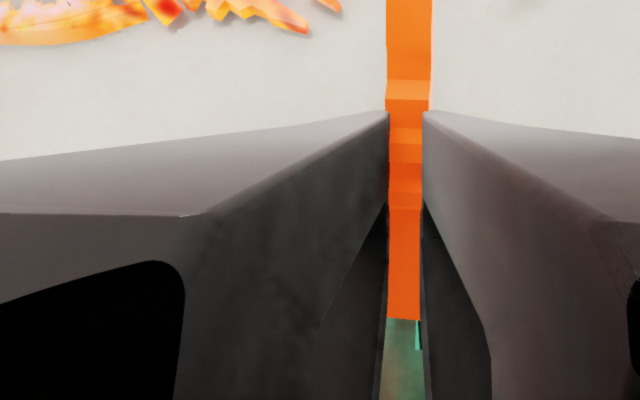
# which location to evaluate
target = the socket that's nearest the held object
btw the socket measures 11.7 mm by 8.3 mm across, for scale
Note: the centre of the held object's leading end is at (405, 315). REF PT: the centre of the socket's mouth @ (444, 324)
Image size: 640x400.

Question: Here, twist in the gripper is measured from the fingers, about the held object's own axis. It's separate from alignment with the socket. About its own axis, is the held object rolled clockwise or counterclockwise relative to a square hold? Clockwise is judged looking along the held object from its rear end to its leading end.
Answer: Clockwise
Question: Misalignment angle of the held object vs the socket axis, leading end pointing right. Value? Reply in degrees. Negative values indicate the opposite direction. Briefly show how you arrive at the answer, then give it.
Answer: Leading end at (405, 315)
30 mm back along its center line: (407, 119)
If it were straight, that would be at (390, 118)
The difference has a component of 17.8 px right
At about 7.92 px/mm, that's 17.8 / 7.92 = 2.2 mm
Its rear end leans asin(2.2 / 30) = 4° that way, so its leading end points left
Final answer: -4
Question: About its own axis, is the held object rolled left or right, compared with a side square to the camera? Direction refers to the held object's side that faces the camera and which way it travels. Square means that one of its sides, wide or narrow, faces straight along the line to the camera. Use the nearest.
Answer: Left
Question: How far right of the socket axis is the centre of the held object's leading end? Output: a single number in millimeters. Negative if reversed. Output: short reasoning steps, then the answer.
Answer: Leading end at (405, 315), socket at (444, 324)
Gap along the axis ≈ 1.9 mm
Pushed straight in, it lands at (406, 326)
Its miss has a component of 38.6 px left
Scale that way ≈ 6.92 px/mm
Offset = 38.6 / 6.92 = 5.6 mm
Final answer: -5.6
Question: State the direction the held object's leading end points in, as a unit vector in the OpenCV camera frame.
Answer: [0.04, 0.90, 0.43]
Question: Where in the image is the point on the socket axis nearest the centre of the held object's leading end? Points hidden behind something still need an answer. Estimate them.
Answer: (444, 313)
